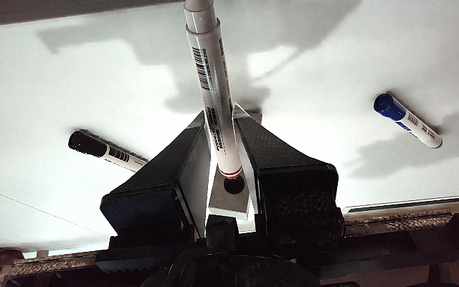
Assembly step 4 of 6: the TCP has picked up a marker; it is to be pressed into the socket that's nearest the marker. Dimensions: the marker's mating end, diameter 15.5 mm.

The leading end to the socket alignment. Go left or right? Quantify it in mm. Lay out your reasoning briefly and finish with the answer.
Leading end at x=231, y=171, socket at x=234, y=183
Gap along the axis ≈ 34.6 mm
Pushed straight in, it lands at x=235, y=187
Its miss has a component of 0.2 px right
Scale that way ≈ 1.3 px/mm
Offset = 0.2 / 1.3 = 0.2 mm
Answer: 0.2 mm left

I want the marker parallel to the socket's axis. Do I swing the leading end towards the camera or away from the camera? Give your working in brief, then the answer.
If it were straight, the marker would be seen about 20° from end-on
It's seen about 33° from end-on
Its back end leans 33 - 20 = 13° away from the camera, so its leading end points towards the camera
Answer: Away

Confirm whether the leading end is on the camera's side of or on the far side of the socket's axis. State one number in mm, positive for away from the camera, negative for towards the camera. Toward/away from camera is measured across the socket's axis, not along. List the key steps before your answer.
Leading end at x=231, y=171, socket at x=234, y=183
Gap along the axis ≈ 34.6 mm
Pushed straight in, it lands at x=235, y=187
Its miss has a component of 3.3 px towards the camera
Scale that way ≈ 1.25 px/mm
Offset = 3.3 / 1.25 = 2.6 mm
Answer: -2.6

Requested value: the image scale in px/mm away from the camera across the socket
1.2

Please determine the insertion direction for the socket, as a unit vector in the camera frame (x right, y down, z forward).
[0.08, 0.41, 0.91]

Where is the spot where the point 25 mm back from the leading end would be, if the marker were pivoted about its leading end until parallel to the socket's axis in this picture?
x=228, y=158

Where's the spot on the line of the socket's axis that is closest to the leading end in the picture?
x=230, y=168
